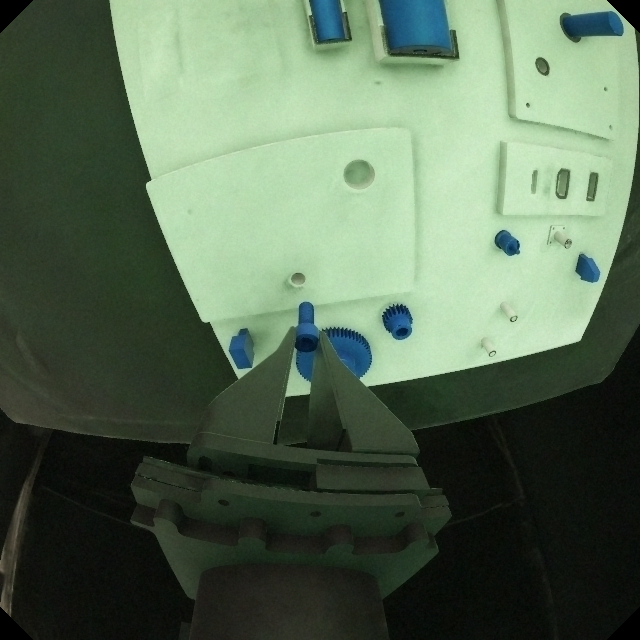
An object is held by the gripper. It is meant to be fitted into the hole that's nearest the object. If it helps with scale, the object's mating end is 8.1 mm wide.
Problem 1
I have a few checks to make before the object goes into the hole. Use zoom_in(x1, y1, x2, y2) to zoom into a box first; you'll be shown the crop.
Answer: zoom_in(250, 230, 360, 340)
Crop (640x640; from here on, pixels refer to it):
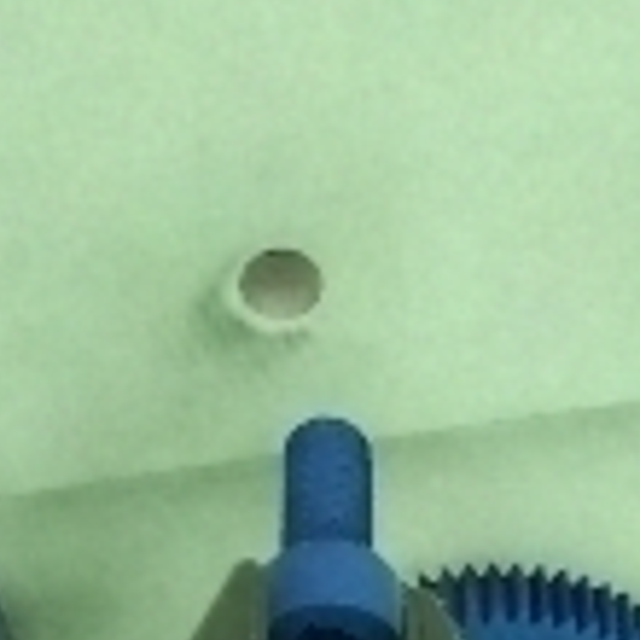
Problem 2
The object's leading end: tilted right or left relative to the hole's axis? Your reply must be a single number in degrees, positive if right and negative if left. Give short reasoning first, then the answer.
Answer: Leading end at (327, 451)
20 mm back along its center line: (327, 594)
If it were straight, that would be at (327, 592)
The difference has a component of 0.5 px right
At about 11.88 px/mm, that's 0.5 / 11.88 = 0.0 mm
Its rear end leans asin(0.0 / 20) = 0° that way
Answer: 0
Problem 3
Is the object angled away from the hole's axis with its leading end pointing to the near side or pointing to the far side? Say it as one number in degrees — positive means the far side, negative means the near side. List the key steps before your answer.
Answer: If it were straight, the object would be seen about 36° from end-on
It's seen about 37° from end-on
Its rear end leans 37 - 36 = 1° to the far side, so its leading end points to the near side
Answer: -1
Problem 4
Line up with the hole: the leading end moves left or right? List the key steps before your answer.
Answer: Leading end at (327, 451), hole at (281, 285)
Gap along the axis ≈ 30.2 mm
Pushed straight in, it lands at (328, 284)
Its miss has a component of 47.3 px right
Scale that way ≈ 9.3 px/mm
Offset = 47.3 / 9.3 = 5.1 mm
Answer: Left
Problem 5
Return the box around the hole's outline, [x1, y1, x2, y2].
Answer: [239, 250, 322, 320]
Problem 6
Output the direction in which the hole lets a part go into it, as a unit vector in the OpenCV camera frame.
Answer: [-0.03, -0.63, 0.78]
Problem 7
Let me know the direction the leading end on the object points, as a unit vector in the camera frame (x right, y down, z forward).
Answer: [-0.04, -0.63, 0.77]
